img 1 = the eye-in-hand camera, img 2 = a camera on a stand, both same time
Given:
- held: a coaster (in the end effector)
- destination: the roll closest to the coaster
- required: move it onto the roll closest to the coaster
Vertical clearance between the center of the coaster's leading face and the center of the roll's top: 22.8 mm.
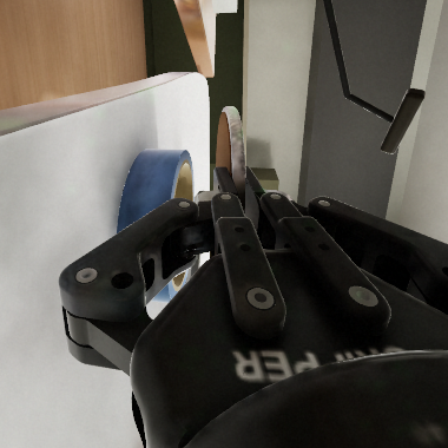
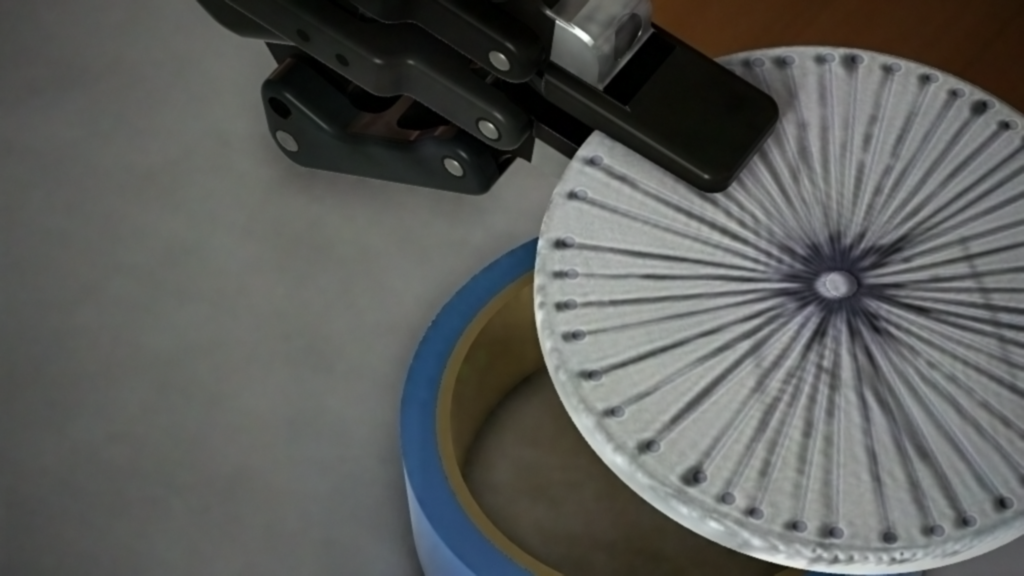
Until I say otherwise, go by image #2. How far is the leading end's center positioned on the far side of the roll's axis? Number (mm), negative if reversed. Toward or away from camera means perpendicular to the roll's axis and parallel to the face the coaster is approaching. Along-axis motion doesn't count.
7

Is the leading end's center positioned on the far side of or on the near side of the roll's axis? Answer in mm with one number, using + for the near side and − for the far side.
-7

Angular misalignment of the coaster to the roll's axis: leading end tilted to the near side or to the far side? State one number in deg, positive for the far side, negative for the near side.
6
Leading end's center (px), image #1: (221, 182)
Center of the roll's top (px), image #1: (184, 221)
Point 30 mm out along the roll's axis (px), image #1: (230, 224)
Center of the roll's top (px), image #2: (670, 413)
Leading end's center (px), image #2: (834, 308)
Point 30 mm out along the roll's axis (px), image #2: (669, 307)
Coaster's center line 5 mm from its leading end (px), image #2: (838, 292)
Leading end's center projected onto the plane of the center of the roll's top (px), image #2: (828, 388)
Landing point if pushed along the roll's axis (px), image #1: (188, 180)

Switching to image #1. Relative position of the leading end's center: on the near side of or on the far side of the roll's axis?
Far side

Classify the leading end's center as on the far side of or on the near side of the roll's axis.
Far side
